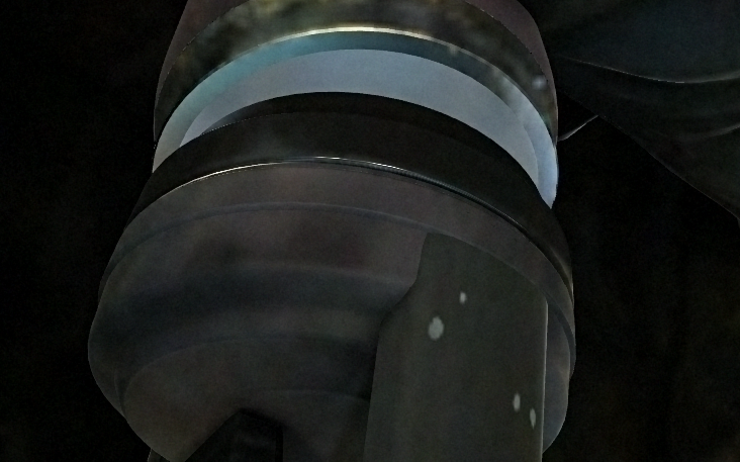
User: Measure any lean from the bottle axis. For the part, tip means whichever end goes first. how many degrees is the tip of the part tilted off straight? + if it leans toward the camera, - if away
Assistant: +6°

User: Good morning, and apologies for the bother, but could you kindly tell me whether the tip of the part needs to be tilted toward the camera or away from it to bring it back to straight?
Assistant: Away

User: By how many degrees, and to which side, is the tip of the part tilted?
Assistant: 8° to the right

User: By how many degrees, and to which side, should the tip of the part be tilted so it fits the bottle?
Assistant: 8° to the left

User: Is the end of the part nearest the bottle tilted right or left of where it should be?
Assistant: right

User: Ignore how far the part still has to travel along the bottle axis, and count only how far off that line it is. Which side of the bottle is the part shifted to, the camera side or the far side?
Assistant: The far side, 1 mm.
